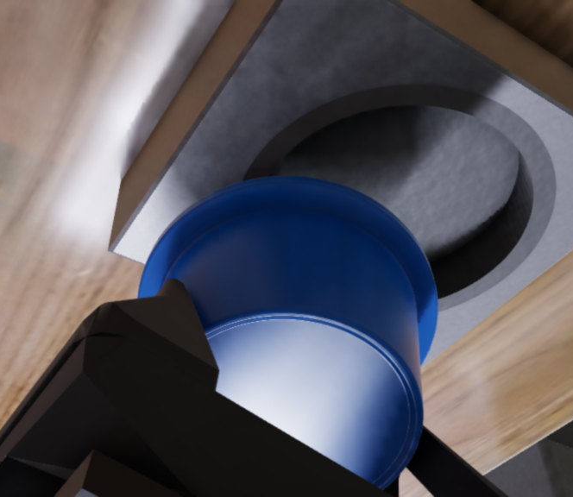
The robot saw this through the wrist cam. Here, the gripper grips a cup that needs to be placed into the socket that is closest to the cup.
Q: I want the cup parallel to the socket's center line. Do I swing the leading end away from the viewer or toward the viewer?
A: toward

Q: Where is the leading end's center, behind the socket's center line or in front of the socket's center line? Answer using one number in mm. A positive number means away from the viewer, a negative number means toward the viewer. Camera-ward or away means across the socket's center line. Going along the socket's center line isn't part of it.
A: +0.3

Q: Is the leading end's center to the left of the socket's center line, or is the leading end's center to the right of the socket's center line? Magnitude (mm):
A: left, 33.3 mm

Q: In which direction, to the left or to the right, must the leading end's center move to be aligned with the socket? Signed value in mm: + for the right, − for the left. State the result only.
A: +33.3

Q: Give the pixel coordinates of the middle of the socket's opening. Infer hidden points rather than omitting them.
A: [393, 220]

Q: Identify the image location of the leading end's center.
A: [287, 310]

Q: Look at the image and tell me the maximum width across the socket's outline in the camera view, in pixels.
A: 279 px

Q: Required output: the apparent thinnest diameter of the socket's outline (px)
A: 200 px

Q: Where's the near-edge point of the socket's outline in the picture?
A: [387, 106]

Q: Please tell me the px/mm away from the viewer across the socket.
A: 2.4

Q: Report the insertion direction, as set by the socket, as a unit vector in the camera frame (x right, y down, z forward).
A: [-0.02, -0.71, 0.71]

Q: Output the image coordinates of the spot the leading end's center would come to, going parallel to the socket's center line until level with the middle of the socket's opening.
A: [283, 234]

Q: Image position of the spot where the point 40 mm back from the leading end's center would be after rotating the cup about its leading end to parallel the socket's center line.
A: [292, 437]

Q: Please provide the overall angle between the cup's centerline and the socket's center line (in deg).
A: 16°
